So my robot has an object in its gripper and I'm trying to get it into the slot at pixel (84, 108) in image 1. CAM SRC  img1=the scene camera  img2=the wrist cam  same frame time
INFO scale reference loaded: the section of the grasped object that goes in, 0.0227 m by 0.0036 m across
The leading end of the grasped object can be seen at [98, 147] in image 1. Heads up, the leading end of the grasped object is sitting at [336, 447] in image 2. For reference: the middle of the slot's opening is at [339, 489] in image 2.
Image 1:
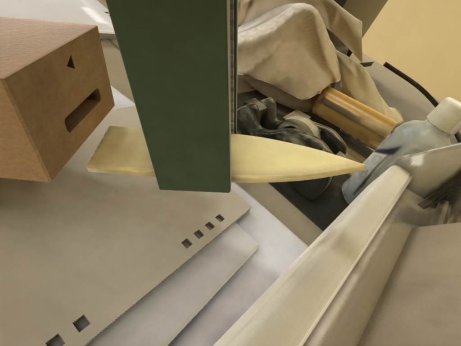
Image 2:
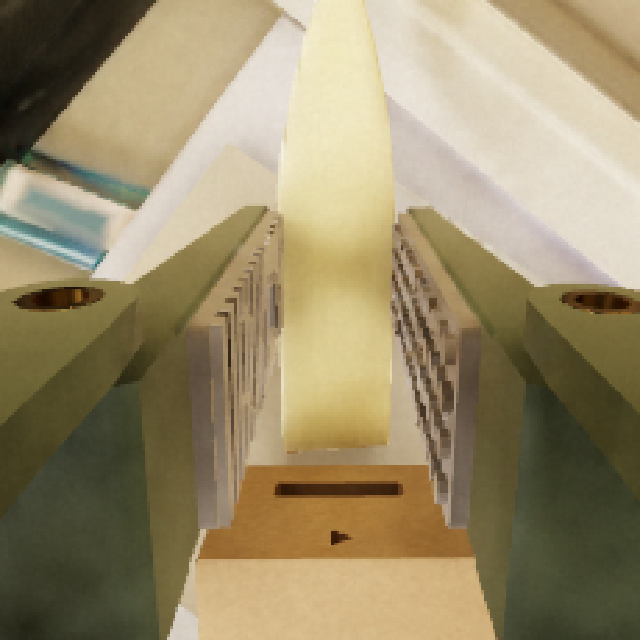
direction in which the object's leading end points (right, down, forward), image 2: [-0.01, 0.98, 0.22]
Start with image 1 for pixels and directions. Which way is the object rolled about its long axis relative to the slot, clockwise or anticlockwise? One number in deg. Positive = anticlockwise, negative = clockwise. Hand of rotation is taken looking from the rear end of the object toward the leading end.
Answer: 9
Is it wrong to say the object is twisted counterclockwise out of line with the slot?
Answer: No
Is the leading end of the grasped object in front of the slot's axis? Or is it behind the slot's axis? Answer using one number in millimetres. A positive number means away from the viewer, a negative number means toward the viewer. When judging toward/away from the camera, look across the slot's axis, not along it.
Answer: 9.8
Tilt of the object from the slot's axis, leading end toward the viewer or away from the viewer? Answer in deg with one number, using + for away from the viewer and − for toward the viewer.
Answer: 1
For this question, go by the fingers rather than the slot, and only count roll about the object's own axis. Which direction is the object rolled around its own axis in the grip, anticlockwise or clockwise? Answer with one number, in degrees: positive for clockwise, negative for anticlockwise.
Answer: -9
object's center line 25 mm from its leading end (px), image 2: [336, 334]
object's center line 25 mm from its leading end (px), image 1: [164, 152]
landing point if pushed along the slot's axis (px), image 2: [336, 449]
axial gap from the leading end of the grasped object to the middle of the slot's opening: 0.5 mm
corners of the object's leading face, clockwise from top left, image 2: [282, 447], [386, 439], [390, 447], [283, 455]
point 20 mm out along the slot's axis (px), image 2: [339, 387]
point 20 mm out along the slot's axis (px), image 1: [143, 114]
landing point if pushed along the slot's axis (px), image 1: [97, 147]
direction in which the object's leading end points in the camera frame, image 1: [-1.00, -0.07, 0.03]
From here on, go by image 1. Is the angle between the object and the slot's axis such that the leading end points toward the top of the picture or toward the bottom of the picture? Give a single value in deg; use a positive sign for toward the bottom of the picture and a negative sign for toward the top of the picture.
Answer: 1
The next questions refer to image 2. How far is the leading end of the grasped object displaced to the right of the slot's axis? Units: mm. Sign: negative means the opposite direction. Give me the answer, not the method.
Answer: -0.6
